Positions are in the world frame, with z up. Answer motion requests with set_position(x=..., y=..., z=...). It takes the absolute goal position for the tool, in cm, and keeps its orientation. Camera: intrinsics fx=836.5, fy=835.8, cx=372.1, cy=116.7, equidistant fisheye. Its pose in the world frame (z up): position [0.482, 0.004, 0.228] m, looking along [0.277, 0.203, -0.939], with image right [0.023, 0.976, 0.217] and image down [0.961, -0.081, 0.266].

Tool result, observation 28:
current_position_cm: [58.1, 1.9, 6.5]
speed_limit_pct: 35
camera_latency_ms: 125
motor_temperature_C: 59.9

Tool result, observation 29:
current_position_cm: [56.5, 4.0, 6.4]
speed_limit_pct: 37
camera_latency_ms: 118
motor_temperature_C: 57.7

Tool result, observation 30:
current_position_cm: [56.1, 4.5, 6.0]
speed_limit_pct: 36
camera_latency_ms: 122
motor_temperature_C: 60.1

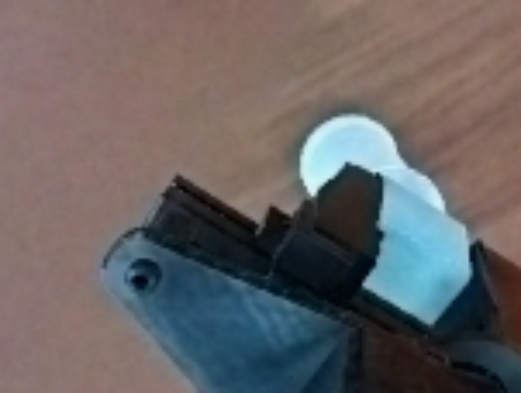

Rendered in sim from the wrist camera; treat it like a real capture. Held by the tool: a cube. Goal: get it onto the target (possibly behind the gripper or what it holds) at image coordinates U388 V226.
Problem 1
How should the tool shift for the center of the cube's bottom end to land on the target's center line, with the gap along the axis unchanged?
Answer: set_position(x=56.1, y=4.5, z=6.0)
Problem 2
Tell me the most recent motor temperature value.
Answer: 60.1 C
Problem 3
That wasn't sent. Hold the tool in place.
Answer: set_position(x=56.1, y=4.5, z=6.0)
